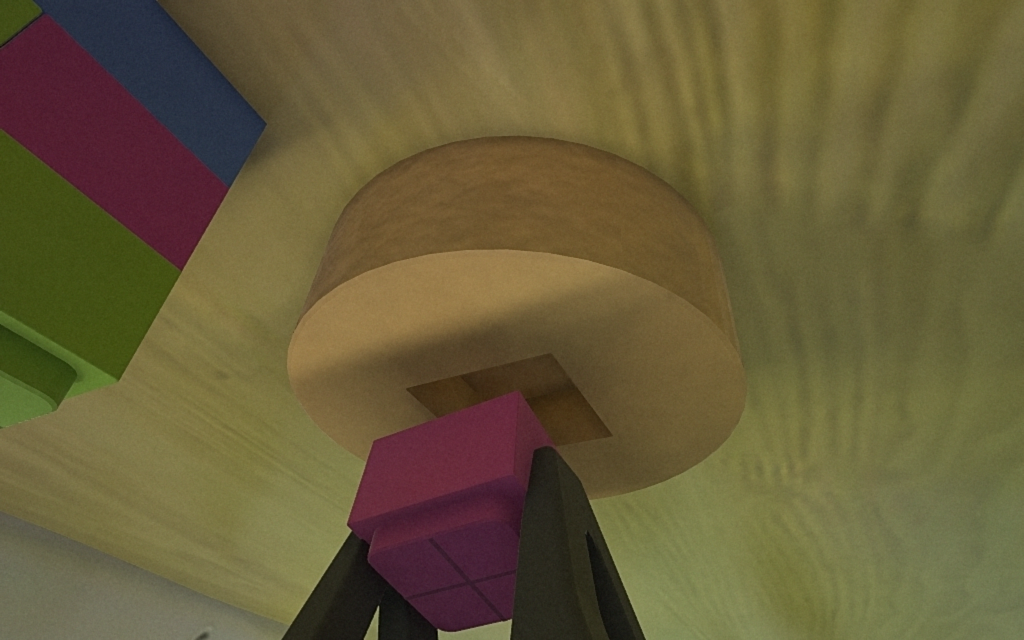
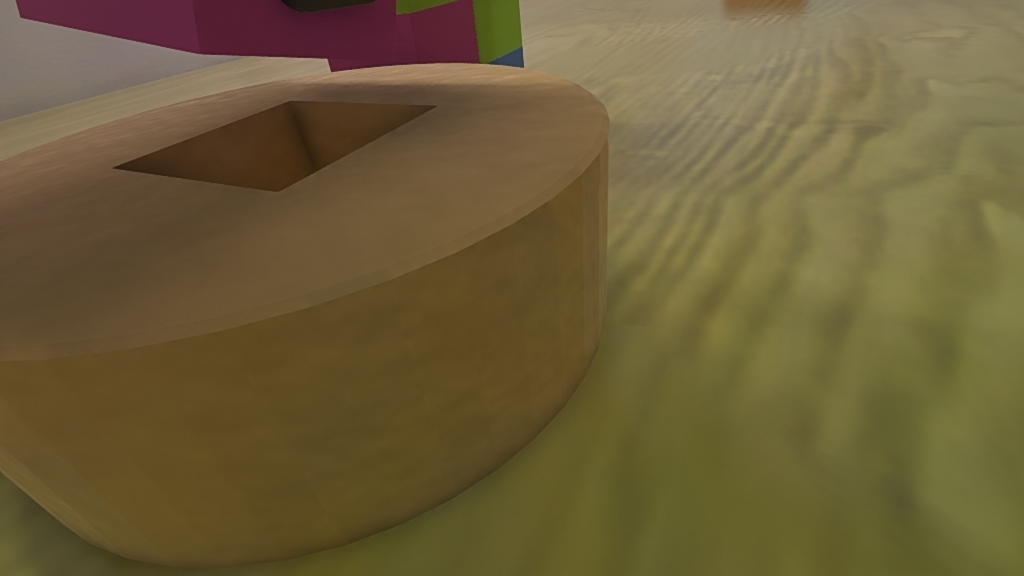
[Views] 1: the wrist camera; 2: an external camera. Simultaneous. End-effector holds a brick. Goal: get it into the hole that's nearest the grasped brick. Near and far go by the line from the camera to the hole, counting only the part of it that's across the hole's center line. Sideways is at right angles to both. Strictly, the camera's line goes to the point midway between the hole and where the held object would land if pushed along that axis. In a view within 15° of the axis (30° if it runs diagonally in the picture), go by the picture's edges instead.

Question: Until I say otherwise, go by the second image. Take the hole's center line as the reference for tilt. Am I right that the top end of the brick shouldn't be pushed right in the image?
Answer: Yes
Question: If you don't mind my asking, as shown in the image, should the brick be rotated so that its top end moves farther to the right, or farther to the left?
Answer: Its top end should move 15° farther to the left.
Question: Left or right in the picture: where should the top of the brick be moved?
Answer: Left
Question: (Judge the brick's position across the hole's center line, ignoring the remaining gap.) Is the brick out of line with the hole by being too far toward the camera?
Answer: No
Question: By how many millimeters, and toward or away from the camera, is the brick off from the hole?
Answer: 5 mm away from the camera.
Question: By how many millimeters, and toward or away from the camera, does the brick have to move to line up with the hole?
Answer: 5 mm toward the camera.
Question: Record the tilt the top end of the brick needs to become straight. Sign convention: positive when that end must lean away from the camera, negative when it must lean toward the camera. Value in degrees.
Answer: -2°
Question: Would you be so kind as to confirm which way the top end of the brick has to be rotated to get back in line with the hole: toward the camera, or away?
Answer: Toward
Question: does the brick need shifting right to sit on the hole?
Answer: yes
